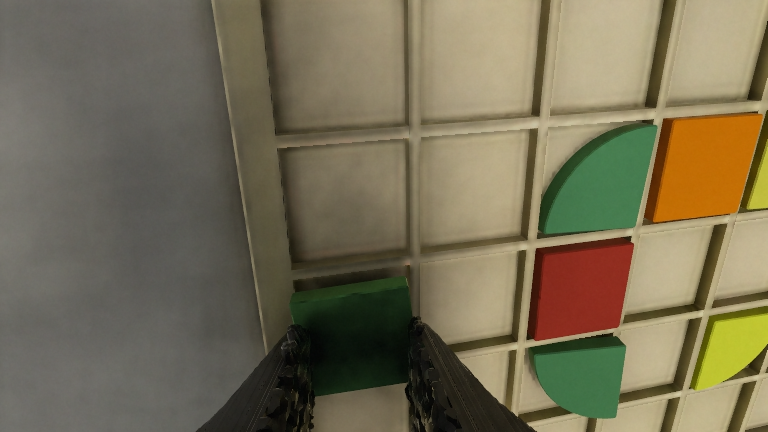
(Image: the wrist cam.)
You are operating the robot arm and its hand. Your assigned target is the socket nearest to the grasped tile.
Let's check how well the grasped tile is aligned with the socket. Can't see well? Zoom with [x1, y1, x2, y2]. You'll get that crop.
[230, 222, 440, 432]
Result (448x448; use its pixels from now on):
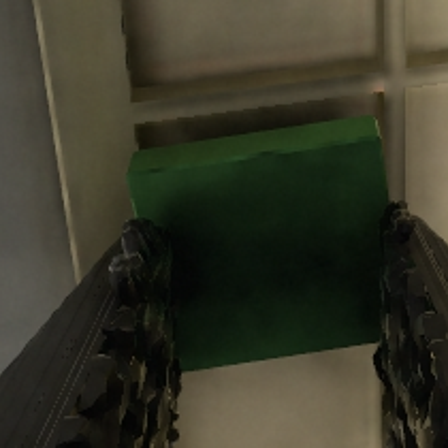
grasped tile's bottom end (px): (273, 233)
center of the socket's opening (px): (268, 215)
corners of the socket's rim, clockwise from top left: (130, 121), (385, 90), (388, 296), (157, 334)
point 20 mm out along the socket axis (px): (297, 338)
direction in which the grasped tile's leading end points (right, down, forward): [-0.06, -0.34, 0.94]
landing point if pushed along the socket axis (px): (269, 217)
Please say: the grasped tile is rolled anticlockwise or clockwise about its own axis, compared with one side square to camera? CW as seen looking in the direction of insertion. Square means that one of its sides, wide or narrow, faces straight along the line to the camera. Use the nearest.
anticlockwise
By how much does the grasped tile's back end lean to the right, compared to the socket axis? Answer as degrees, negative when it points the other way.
-8.2
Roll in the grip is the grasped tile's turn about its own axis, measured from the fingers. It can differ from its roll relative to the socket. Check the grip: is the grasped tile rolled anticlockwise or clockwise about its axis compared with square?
anticlockwise
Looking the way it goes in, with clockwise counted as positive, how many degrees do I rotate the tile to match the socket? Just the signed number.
+6.1
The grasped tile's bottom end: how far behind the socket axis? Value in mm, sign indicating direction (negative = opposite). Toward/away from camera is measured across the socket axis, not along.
0
